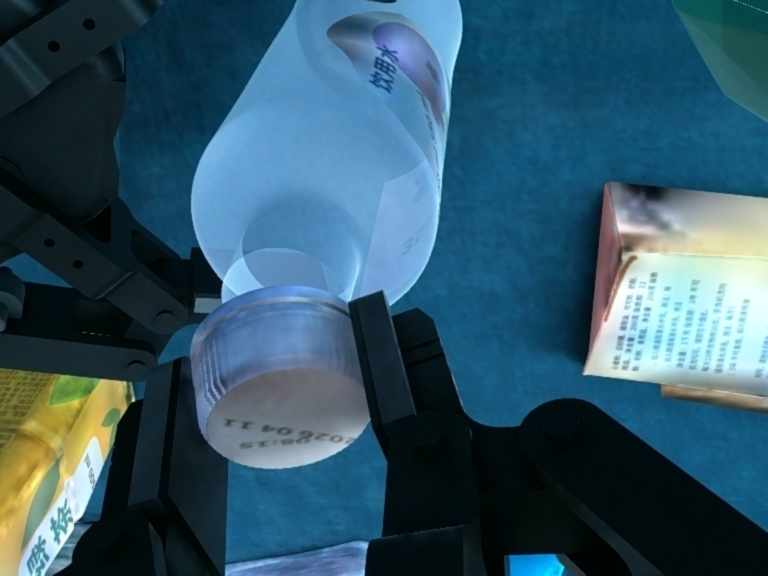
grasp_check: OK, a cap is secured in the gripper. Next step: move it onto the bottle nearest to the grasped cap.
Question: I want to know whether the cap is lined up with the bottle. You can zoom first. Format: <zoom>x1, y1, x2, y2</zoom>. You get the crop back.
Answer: <zoom>120, 200, 420, 500</zoom>
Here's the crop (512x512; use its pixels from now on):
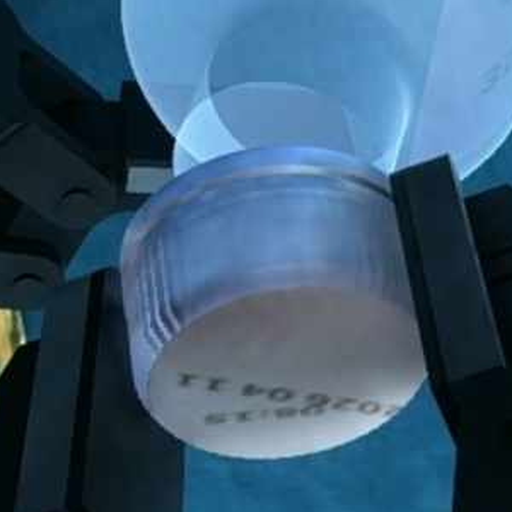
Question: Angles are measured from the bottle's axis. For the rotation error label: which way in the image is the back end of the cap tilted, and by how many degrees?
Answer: Right, 21.1°
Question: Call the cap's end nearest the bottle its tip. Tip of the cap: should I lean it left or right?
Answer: Right.
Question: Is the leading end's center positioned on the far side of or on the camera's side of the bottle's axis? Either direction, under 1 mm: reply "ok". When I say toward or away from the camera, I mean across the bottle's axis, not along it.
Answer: far side
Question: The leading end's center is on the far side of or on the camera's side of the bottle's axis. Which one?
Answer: far side
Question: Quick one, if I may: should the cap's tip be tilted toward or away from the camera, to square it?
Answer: Away
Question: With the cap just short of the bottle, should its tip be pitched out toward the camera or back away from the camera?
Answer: Back away from the camera
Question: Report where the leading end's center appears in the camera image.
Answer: [270, 249]
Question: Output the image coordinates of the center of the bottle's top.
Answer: [280, 175]
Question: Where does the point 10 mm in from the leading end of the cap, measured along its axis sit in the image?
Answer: [281, 319]
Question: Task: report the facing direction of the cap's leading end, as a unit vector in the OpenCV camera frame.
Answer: [-0.20, -0.71, 0.68]
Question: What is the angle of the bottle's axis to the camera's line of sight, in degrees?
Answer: 35.7
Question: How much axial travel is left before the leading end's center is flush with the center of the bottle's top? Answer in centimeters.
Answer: 0.9 cm
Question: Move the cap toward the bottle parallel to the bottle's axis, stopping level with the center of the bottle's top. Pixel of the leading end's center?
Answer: [285, 205]
